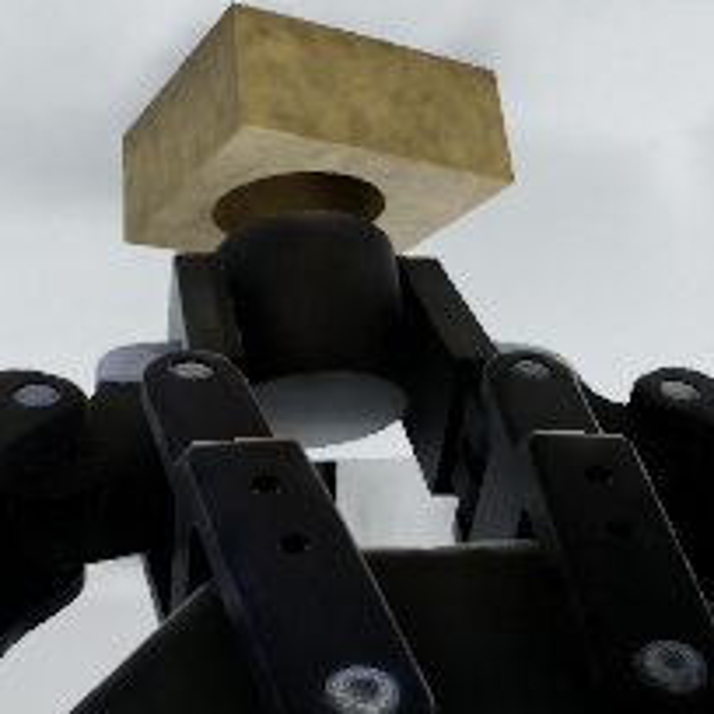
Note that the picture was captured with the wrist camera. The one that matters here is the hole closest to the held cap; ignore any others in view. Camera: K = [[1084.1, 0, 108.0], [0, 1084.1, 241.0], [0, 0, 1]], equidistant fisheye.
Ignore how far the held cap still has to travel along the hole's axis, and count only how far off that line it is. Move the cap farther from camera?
Yes
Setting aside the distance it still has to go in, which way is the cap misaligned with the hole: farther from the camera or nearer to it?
Nearer
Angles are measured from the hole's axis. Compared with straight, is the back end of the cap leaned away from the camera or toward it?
Toward the camera
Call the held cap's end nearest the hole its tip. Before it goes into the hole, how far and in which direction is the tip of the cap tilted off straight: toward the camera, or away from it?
11° away from the camera
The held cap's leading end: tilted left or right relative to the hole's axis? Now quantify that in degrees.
Left, 1 degree
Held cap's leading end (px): (301, 263)
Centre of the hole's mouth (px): (298, 211)
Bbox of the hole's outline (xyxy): [211, 171, 386, 245]
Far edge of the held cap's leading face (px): (305, 310)
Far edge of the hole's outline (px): (300, 245)
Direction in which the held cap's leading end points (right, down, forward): [0.02, -0.83, 0.56]
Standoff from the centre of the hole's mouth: 15.5 mm
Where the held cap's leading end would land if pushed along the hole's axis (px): (294, 176)
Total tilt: 11 degrees
